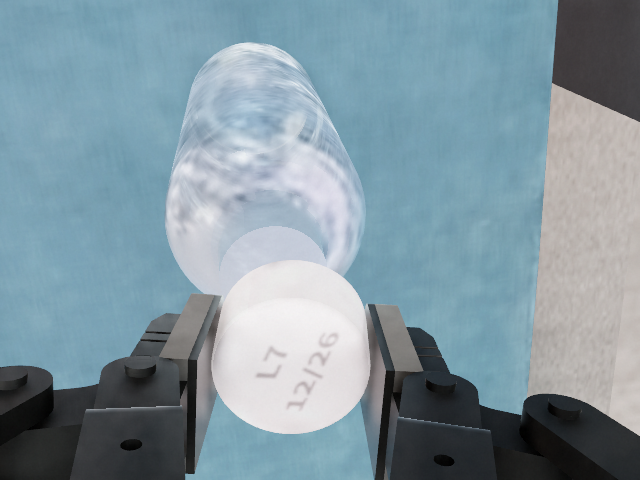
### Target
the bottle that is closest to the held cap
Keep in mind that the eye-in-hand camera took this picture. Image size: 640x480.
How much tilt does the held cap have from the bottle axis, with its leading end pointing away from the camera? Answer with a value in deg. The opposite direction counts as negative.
1.1
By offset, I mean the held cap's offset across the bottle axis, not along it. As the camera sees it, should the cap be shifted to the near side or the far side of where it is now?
the near side
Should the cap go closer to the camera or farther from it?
Closer
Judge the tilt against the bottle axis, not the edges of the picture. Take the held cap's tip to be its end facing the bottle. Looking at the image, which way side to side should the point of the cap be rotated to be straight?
Left
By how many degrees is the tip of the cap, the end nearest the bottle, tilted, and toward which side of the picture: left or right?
6.1° to the right
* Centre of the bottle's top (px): (274, 276)
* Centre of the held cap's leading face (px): (293, 325)
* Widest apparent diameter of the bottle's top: 110 px
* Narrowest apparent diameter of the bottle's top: 96 px
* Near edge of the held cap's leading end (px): (282, 259)
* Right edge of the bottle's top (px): (328, 267)
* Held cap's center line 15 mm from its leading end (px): (291, 363)
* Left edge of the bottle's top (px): (219, 285)
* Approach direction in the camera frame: [-0.13, -0.40, 0.91]
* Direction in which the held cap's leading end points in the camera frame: [-0.02, -0.39, 0.92]
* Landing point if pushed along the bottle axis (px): (286, 290)
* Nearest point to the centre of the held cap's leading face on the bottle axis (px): (279, 311)
